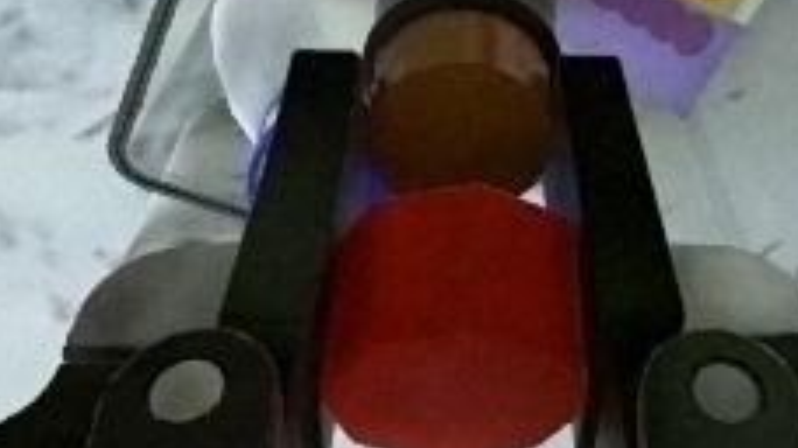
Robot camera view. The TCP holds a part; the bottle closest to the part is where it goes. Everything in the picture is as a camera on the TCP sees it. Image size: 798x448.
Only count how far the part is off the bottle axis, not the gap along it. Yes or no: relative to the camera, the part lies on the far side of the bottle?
Yes

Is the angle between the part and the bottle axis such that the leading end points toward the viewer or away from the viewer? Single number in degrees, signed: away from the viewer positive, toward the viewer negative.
-11

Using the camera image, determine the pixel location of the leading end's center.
(460,264)

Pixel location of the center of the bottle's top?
(459,142)

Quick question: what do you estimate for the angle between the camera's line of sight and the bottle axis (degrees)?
37°

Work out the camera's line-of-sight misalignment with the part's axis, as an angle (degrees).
55°

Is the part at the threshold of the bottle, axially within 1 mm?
No

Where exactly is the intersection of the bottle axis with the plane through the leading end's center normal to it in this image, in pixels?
(457,225)

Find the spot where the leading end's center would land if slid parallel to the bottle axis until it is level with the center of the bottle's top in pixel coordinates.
(461,177)
